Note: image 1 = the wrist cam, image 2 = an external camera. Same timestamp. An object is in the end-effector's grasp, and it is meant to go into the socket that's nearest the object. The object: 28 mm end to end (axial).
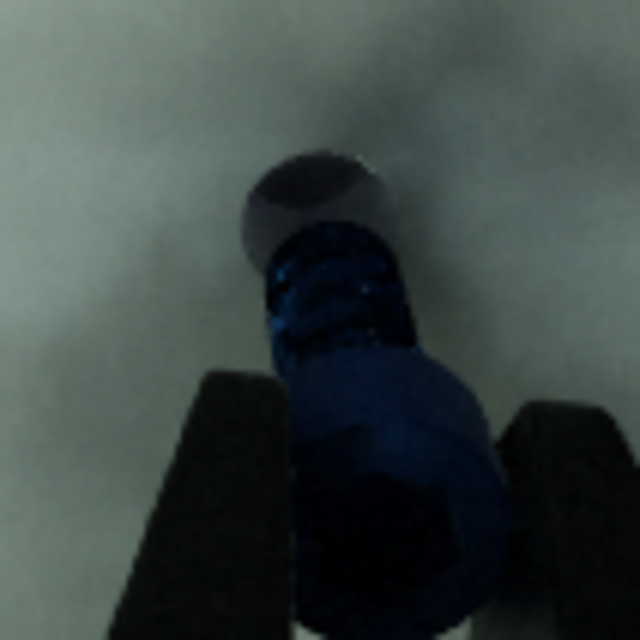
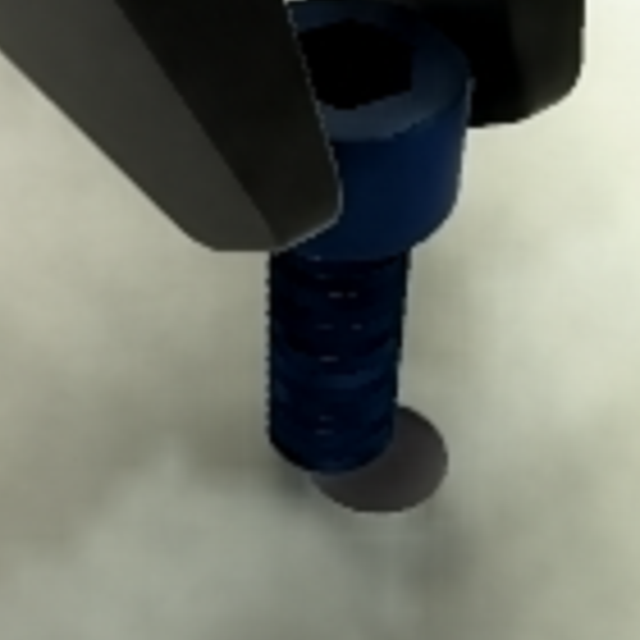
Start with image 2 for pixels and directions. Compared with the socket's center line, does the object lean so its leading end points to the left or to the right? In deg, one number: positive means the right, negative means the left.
1
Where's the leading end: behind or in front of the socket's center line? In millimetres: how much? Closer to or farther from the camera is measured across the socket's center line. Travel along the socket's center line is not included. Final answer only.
Behind, 1.6 mm
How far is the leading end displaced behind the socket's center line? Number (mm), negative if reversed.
1.6
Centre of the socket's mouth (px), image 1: (320, 225)
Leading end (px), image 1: (331, 279)
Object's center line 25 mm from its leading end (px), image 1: (375, 501)
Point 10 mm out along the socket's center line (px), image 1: (336, 294)
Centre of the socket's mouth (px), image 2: (376, 454)
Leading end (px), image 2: (330, 428)
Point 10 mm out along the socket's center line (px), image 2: (388, 349)
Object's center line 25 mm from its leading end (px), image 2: (345, 115)
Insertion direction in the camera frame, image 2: [-0.11, 0.62, 0.78]
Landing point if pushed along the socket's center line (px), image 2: (330, 431)
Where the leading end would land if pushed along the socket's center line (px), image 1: (331, 277)
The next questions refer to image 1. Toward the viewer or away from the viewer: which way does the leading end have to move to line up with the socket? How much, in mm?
Toward, 3.4 mm
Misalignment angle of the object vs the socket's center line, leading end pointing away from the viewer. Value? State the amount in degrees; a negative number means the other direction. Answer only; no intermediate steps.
-2
